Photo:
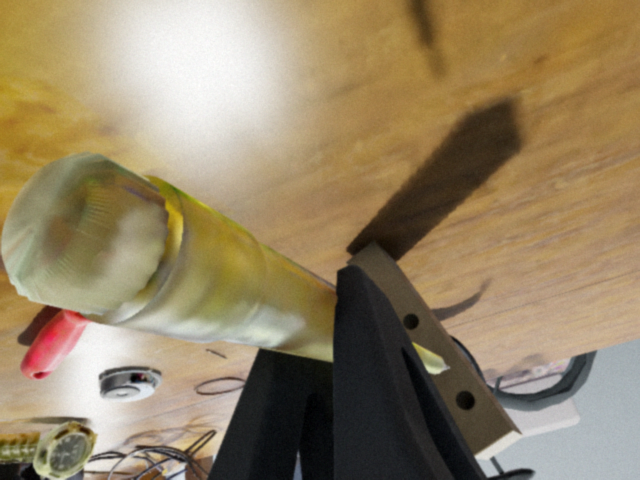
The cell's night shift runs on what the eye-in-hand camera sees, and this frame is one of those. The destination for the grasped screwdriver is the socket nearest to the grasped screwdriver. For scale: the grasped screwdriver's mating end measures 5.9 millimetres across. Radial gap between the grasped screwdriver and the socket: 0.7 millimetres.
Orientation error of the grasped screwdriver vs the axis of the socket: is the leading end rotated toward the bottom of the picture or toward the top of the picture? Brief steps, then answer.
Leading end at [446, 368]
50 mm back along its center line: [401, 351]
If it were straight, that would be at [396, 333]
The difference has a component of 18.3 px toward the bottom of the picture
At about 3.98 px/mm, that's 18.3 / 3.98 = 4.6 mm
Its rear end leans asin(4.6 / 50) = 5° that way, so its leading end points toward the top of the picture
Final answer: Up
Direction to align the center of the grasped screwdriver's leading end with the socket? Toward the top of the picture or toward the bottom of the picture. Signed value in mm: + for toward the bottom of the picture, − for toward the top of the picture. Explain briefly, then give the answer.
Leading end at [446, 368], socket at [465, 400]
Gap along the axis ≈ 33.2 mm
Pushed straight in, it lands at [467, 383]
Its miss has a component of 16.5 px toward the top of the picture
Scale that way ≈ 2.69 px/mm
Offset = 16.5 / 2.69 = 6.1 mm
Final answer: 6.1
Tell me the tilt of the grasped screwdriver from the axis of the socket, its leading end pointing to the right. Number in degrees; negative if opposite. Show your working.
Leading end at [446, 368]
50 mm back along its center line: [401, 351]
If it were straight, that would be at [396, 333]
The difference has a component of 3.5 px to the right
At about 3.84 px/mm, that's 3.5 / 3.84 = 0.9 mm
Its rear end leans asin(0.9 / 50) = 1° that way, so its leading end points to the left
Final answer: -1
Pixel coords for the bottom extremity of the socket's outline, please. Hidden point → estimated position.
[466, 410]
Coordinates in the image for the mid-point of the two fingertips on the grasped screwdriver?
[329, 300]
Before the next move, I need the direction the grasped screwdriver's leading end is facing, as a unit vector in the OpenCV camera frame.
[0.45, 0.31, 0.84]
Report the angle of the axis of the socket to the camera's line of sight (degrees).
13°
